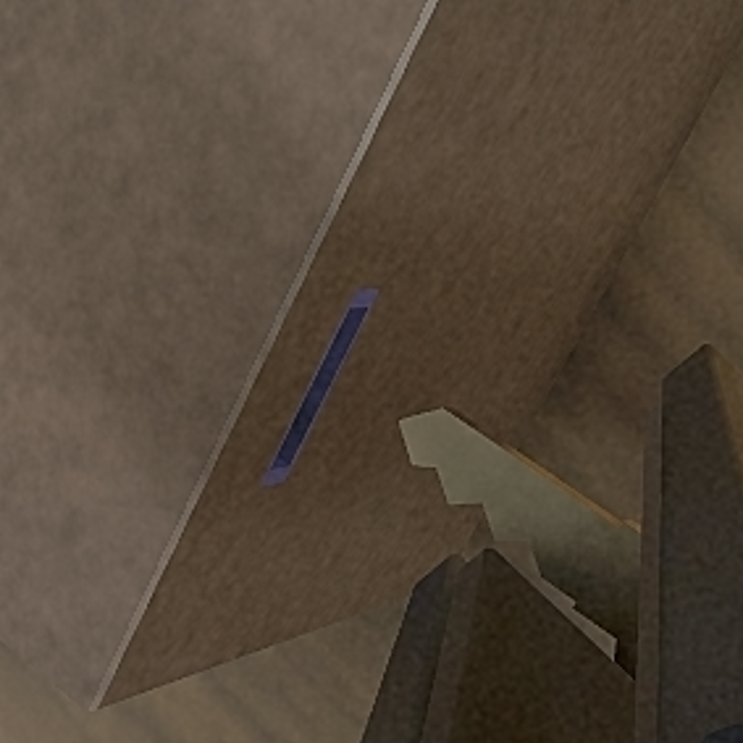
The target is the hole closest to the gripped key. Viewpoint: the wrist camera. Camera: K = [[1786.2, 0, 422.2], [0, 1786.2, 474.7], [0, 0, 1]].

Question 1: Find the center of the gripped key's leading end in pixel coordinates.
(404, 418)
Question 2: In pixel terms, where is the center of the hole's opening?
(319, 389)
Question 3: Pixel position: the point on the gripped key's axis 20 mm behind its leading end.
(593, 554)
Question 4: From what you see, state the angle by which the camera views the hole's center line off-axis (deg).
66 degrees
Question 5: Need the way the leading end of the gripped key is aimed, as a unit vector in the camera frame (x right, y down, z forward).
[-0.75, -0.55, 0.37]
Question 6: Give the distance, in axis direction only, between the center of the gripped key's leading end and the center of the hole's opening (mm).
10 mm
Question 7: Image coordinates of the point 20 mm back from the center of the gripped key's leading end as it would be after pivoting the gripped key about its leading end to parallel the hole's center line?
(598, 551)
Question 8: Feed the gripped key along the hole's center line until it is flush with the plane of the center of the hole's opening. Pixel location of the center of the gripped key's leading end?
(318, 358)
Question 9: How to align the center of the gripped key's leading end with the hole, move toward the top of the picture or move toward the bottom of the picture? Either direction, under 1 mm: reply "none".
Down
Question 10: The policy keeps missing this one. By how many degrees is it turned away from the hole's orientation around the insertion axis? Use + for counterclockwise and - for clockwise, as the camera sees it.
-3°
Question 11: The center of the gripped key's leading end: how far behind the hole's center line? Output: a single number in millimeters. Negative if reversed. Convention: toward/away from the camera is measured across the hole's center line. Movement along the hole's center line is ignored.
-4
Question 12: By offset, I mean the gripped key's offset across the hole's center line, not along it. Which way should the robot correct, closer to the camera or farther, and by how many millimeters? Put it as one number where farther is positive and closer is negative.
+4 mm
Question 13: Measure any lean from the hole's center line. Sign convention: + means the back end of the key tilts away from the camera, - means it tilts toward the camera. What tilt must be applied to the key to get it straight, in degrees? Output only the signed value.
+2
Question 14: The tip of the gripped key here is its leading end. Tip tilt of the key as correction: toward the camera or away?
As correction, the tip should be tilted 2° toward the camera.
